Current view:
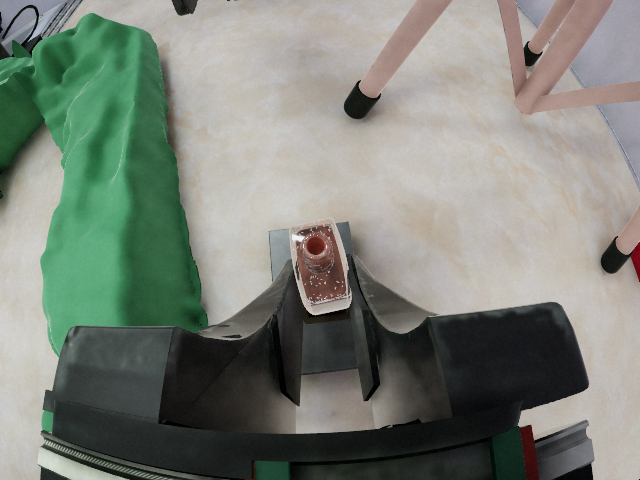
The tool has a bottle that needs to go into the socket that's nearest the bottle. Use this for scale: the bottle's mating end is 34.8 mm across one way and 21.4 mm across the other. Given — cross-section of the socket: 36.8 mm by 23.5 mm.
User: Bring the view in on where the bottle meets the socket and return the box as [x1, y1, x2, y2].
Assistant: [280, 240, 430, 390]
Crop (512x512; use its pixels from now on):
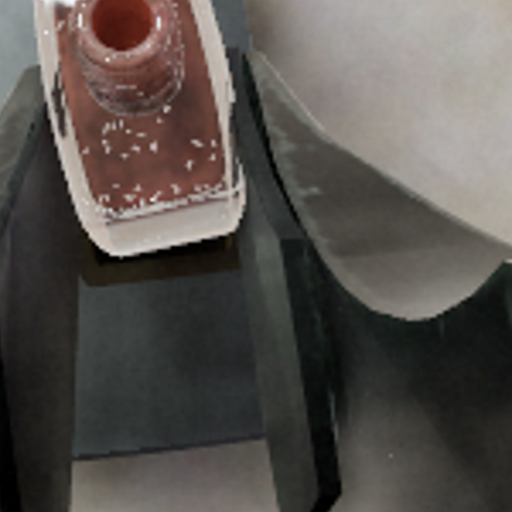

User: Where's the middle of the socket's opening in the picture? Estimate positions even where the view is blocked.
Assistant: (148, 136)

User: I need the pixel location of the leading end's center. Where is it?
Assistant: (151, 136)

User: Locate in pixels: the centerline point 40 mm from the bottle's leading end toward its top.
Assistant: (125, 35)

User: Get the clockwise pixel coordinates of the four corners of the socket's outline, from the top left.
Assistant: (58, 29), (209, 11), (243, 247), (83, 267)

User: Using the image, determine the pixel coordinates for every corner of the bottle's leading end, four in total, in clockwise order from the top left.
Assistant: (61, 47), (195, 17), (246, 230), (103, 261)

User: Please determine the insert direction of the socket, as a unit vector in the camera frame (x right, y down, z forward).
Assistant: [0.02, 0.34, 0.94]

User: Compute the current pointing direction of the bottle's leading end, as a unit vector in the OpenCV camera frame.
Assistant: [0.08, 0.39, 0.92]

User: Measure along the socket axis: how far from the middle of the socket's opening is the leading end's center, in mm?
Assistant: Can't tell exactly when looking along the axis: probably 2 to 19 mm. A look from the side would settle it.

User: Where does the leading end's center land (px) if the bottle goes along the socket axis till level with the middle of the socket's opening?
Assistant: (151, 149)

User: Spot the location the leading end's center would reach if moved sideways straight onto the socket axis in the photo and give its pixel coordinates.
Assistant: (147, 123)

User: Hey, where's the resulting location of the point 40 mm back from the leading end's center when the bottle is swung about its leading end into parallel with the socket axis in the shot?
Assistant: (146, 54)

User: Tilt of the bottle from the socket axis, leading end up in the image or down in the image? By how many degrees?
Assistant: down, 3°

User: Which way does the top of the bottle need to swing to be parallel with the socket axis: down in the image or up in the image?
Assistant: down

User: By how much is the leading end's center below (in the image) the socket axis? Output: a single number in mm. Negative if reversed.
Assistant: 2

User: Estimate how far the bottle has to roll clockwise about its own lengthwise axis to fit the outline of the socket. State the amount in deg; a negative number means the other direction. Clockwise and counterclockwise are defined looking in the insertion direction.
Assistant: 5

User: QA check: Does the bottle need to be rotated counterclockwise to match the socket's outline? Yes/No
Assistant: No

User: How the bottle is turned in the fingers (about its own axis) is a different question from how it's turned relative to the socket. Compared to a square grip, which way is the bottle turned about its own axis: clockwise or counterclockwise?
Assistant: counterclockwise

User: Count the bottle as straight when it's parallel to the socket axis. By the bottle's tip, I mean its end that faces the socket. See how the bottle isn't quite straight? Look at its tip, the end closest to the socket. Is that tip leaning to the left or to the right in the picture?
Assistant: Right

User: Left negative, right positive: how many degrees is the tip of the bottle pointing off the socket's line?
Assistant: 3°

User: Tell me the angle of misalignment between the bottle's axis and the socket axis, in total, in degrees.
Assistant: 5°
